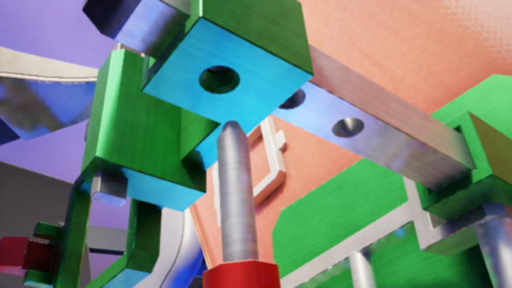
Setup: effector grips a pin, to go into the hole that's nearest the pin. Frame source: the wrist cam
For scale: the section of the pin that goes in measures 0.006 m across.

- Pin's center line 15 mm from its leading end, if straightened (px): [234, 190]

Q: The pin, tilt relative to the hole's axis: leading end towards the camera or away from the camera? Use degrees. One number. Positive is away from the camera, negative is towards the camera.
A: -5

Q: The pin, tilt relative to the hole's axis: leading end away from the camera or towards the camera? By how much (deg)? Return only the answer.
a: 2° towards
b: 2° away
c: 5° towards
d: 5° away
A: c
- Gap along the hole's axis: 12.3 mm
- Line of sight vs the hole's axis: 46°

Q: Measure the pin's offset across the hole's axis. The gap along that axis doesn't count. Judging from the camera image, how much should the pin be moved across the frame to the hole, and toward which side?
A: 2.1 mm toward the left

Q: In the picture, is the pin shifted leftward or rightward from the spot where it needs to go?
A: It's shifted rightward.
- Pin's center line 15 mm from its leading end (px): [236, 193]
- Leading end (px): [231, 123]
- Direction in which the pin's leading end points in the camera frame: [-0.08, -0.85, 0.52]
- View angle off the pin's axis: 56°

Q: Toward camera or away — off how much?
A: 0.6 mm toward the camera.

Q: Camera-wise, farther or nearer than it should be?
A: Nearer
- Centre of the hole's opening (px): [219, 79]
